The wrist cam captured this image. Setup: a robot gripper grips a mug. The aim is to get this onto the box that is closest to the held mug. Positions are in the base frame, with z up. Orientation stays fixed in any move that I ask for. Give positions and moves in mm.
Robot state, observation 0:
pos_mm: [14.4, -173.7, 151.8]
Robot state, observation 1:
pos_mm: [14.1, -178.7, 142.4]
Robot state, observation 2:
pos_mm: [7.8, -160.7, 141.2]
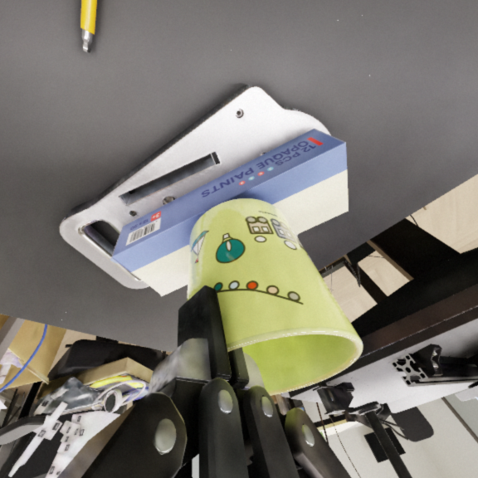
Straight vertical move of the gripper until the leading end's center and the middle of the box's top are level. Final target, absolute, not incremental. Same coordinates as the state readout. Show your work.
Now at [7.8, -160.7, 141.2]
Move by [0.0, 0.0, -9.1]
x: 7.8 + 0.0 = 7.8
y: -160.7 + 0.0 = -160.7
z: 141.2 - 9.1 = 132.1
So: [7.8, -160.7, 132.1]

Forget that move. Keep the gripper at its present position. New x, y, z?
[7.8, -160.7, 141.2]

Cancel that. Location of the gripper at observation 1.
[14.1, -178.7, 142.4]

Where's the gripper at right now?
[7.8, -160.7, 141.2]
